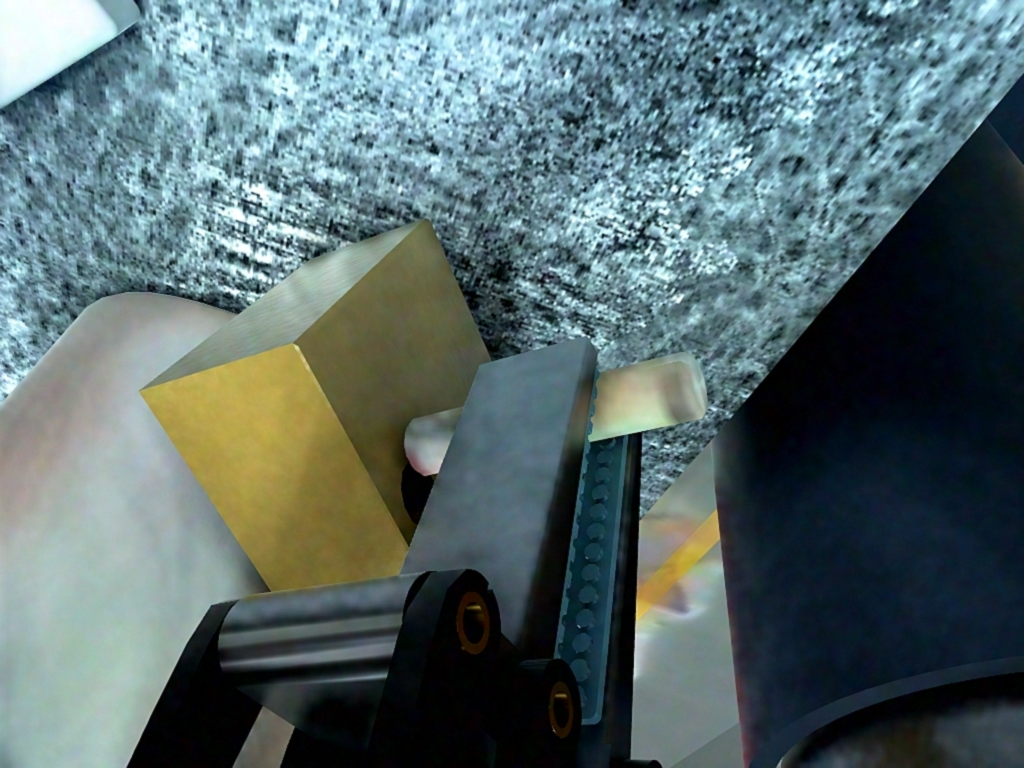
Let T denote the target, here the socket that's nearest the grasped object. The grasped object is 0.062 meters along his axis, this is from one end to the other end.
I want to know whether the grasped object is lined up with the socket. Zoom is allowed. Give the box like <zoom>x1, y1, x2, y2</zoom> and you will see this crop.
<zoom>260, 350, 520, 610</zoom>
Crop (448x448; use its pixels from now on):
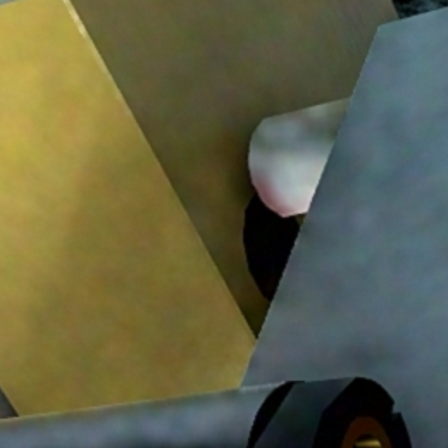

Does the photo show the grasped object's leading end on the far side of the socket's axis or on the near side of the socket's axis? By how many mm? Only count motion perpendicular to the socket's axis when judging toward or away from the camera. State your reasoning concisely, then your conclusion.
Leading end at [272, 168], socket at [275, 247]
Gap along the axis ≈ 2.0 mm
Pushed straight in, it lands at [259, 171]
Its miss has a component of 0.6 px to the near side
Scale that way ≈ 3.97 px/mm
Offset = 0.6 / 3.97 = 0.2 mm
Answer: near side, 0.2 mm

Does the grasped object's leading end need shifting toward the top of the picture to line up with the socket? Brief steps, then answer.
Leading end at [272, 168], socket at [275, 247]
Gap along the axis ≈ 2.0 mm
Pushed straight in, it lands at [259, 171]
Its miss has a component of 77.4 px toward the top of the picture
Scale that way ≈ 8.01 px/mm
Offset = 77.4 / 8.01 = 9.7 mm
Answer: no

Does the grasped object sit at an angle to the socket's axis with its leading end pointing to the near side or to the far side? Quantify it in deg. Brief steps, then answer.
If it were straight, the grasped object would be seen about 61° from end-on
It's seen about 55° from end-on
Its rear end leans 61 - 55 = 6° to the near side, so its leading end points to the far side
Answer: far side, 6°
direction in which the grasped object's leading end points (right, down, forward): [-0.87, 0.22, 0.45]
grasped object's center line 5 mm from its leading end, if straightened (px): [307, 160]
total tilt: 6°
